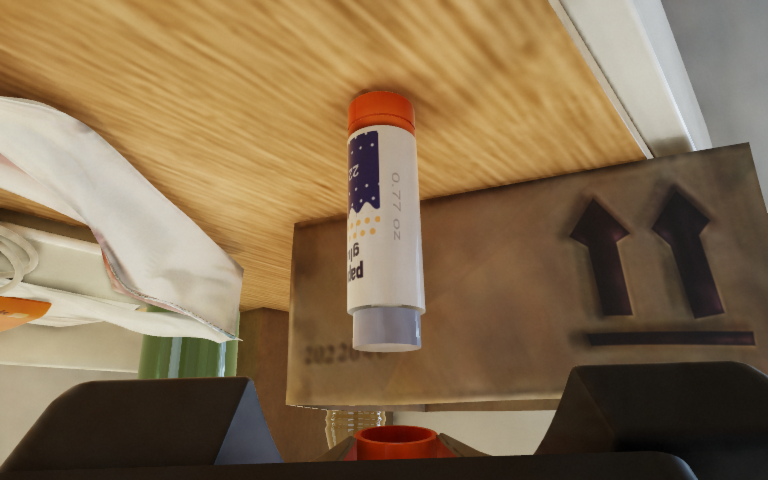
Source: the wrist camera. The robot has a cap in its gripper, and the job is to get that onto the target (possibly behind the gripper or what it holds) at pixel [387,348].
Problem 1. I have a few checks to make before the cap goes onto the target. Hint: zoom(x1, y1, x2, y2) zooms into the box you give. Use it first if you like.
zoom(300, 310, 460, 470)
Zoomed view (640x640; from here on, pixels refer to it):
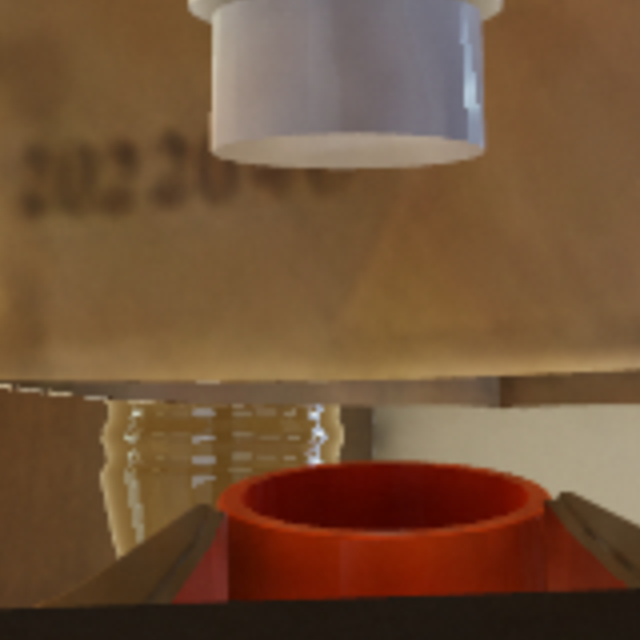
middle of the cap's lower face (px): (384, 495)
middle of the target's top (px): (348, 152)
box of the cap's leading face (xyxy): [217, 459, 552, 537]
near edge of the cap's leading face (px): (386, 537)
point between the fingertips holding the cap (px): (369, 546)
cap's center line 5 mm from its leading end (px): (385, 560)
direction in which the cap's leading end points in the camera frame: [-0.01, -0.99, 0.17]
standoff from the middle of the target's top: 25.8 mm
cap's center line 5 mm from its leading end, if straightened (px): (385, 562)
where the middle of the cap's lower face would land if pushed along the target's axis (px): (380, 168)
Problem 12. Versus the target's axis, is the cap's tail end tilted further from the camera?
yes
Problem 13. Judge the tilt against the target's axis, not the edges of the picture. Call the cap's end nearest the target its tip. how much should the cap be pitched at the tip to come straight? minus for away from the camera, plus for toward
-10°
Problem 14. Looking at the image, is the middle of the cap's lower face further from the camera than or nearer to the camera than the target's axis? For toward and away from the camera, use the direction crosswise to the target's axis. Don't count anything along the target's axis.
further
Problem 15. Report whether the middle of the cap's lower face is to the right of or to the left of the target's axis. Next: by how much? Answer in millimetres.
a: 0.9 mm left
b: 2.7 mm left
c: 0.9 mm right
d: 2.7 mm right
d
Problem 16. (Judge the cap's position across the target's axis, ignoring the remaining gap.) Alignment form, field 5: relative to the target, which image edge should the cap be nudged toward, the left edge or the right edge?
Left edge
